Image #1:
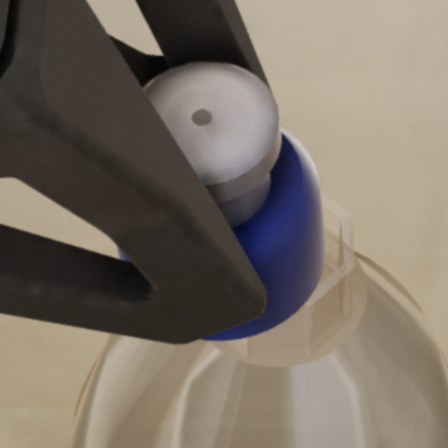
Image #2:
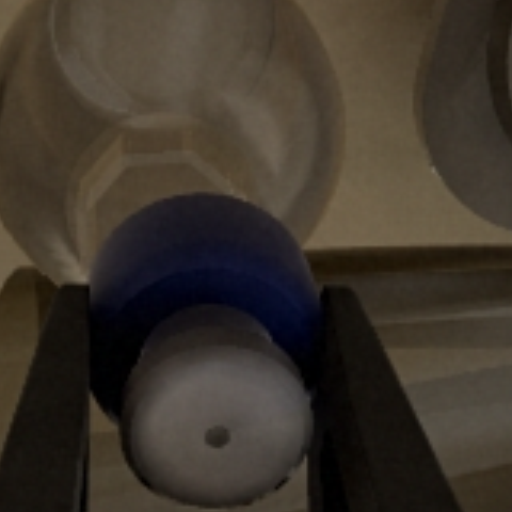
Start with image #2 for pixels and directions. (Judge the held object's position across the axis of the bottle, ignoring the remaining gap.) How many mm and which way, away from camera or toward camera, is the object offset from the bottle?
7.1 mm away from the camera.
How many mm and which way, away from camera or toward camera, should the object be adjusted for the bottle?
7.1 mm toward the camera.
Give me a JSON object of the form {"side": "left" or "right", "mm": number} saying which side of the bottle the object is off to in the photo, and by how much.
{"side": "right", "mm": 3.8}
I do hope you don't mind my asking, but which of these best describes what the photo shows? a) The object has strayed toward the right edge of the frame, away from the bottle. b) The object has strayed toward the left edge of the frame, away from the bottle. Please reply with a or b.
a
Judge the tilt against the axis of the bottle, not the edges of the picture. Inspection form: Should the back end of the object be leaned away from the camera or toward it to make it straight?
The back end should be leaned 5° toward the camera.
